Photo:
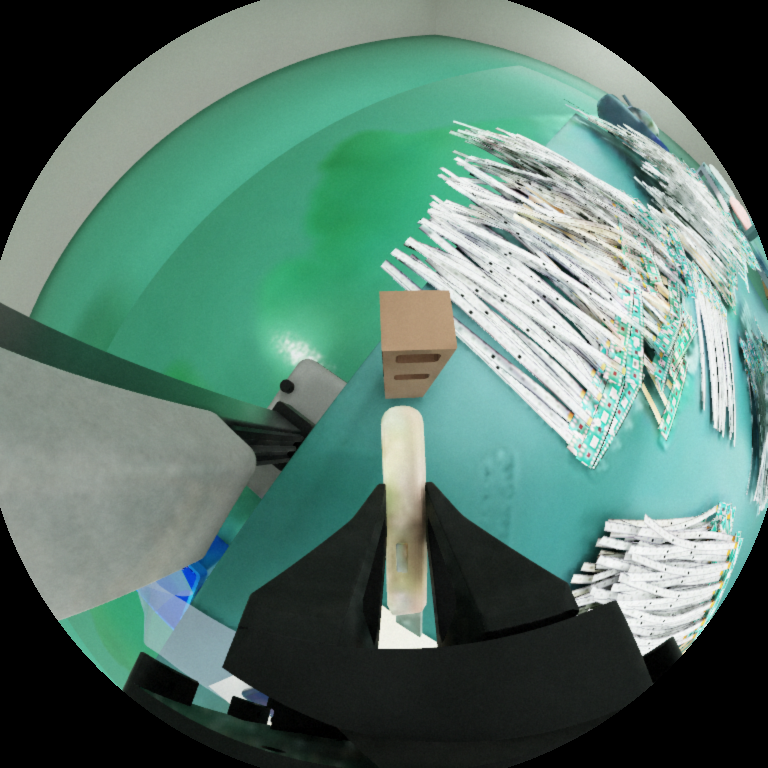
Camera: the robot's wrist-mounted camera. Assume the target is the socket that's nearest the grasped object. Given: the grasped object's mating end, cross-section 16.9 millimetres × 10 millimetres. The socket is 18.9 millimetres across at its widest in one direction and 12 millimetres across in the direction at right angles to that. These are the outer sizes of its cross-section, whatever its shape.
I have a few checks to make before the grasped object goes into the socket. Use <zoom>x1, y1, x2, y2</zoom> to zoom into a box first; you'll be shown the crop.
<zoom>230, 340, 500, 610</zoom>
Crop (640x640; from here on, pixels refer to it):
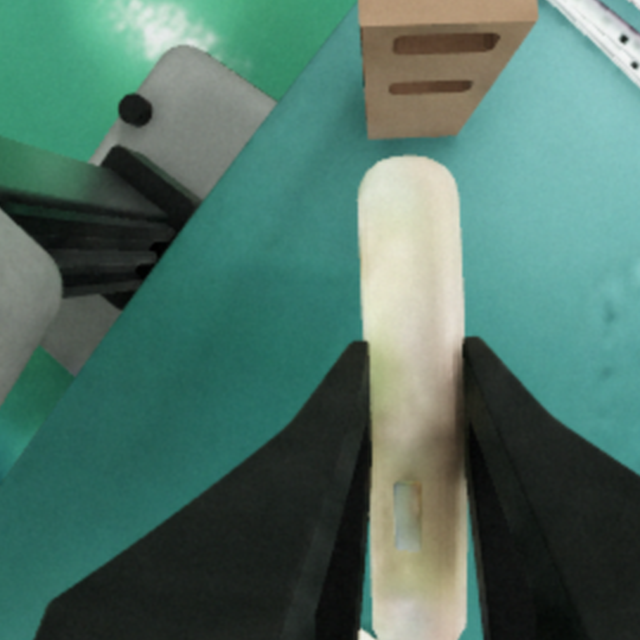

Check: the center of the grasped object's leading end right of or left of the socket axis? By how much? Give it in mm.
8.0 mm left

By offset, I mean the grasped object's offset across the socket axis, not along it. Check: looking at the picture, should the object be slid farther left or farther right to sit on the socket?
Farther right

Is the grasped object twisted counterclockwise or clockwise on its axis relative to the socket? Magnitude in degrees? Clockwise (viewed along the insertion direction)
23° counterclockwise

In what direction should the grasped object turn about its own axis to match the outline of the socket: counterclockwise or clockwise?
clockwise

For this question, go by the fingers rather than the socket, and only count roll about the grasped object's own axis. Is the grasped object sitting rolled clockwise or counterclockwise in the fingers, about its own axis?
counterclockwise

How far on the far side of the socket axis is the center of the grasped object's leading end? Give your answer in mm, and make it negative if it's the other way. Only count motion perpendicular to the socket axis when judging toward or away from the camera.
3.4

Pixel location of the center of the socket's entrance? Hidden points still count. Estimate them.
(445, 44)

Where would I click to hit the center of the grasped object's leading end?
(406, 157)

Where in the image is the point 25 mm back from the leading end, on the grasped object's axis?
(412, 299)

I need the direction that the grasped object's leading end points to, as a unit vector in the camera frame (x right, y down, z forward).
[-0.03, -0.98, 0.21]

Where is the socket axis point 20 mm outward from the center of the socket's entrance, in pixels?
(452, 155)

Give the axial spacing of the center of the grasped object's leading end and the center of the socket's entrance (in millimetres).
19.4

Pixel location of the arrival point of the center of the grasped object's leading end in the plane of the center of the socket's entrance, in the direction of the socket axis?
(401, 52)

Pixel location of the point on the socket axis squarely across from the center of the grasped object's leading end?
(452, 152)
